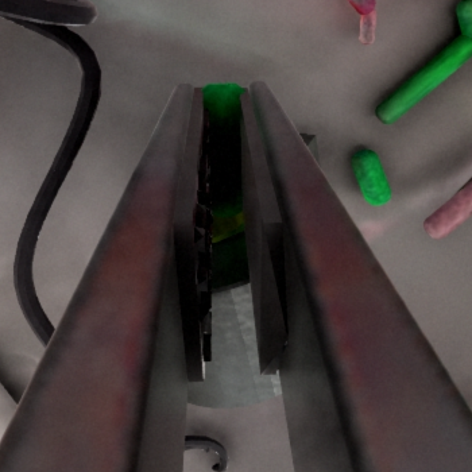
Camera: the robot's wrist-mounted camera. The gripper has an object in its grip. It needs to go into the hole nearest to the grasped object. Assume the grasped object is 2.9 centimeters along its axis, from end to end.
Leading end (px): [225, 212]
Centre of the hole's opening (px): [213, 217]
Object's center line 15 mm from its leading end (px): [223, 147]
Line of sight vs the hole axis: 61°
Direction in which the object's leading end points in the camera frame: [0.03, 0.98, 0.21]
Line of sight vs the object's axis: 69°
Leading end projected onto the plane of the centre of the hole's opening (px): [228, 222]
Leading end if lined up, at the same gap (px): [211, 208]
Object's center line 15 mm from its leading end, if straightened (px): [210, 151]
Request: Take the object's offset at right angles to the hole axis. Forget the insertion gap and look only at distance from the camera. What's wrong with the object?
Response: Too close to the camera.
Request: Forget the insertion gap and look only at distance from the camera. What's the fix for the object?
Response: Move it away from the camera.
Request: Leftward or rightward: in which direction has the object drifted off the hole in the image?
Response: Rightward
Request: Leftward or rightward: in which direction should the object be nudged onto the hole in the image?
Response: Leftward
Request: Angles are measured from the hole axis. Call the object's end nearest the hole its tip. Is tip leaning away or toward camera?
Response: toward
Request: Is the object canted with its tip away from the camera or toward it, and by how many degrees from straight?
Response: Tip toward the camera, 7°
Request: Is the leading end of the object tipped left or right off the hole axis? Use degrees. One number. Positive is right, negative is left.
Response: -11
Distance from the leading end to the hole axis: 5 mm
